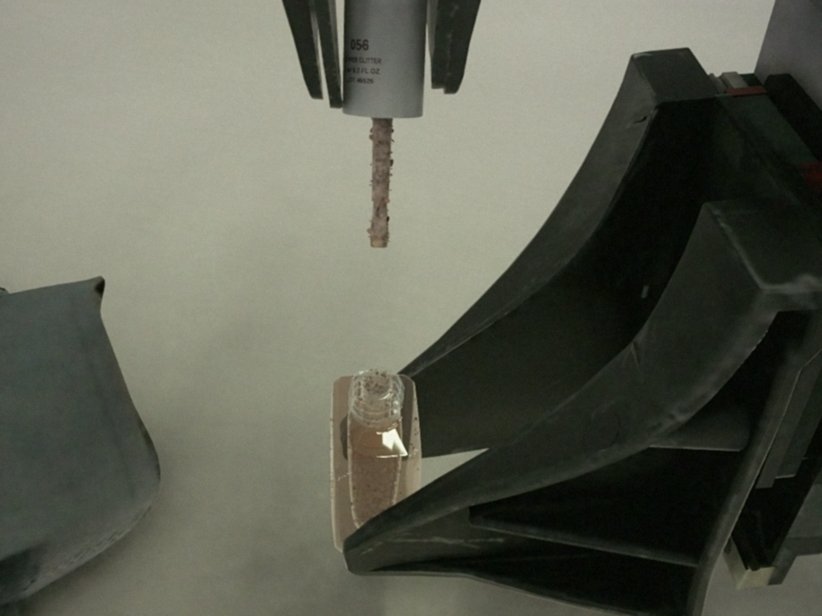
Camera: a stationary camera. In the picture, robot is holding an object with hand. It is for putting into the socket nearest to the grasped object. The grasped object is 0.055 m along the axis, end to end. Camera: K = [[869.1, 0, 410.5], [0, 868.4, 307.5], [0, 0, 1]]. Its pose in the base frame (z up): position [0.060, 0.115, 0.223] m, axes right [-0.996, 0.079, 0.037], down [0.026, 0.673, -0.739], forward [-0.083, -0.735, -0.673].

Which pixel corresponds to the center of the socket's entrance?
(376, 382)

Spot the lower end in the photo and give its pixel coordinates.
(378, 249)

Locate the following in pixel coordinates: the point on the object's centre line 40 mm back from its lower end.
(384, 28)

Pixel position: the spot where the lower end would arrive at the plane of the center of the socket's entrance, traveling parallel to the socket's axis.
(376, 376)

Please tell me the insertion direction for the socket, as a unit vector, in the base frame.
[0.00, 0.00, -1.00]

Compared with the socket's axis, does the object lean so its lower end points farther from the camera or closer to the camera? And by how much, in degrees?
closer, 25°

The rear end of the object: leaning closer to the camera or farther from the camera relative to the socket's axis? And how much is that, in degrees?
farther, 25°

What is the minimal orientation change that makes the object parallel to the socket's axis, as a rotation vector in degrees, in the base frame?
[-25, 2, 0]

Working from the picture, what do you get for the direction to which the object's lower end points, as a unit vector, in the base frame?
[0.04, 0.43, -0.90]

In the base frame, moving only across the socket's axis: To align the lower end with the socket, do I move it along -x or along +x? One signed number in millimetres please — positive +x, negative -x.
0.0

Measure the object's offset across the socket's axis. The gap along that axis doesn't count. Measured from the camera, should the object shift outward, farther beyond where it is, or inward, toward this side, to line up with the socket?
Inward

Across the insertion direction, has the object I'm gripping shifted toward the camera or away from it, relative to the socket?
It has shifted away from the camera.

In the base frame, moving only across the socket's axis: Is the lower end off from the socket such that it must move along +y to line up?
yes
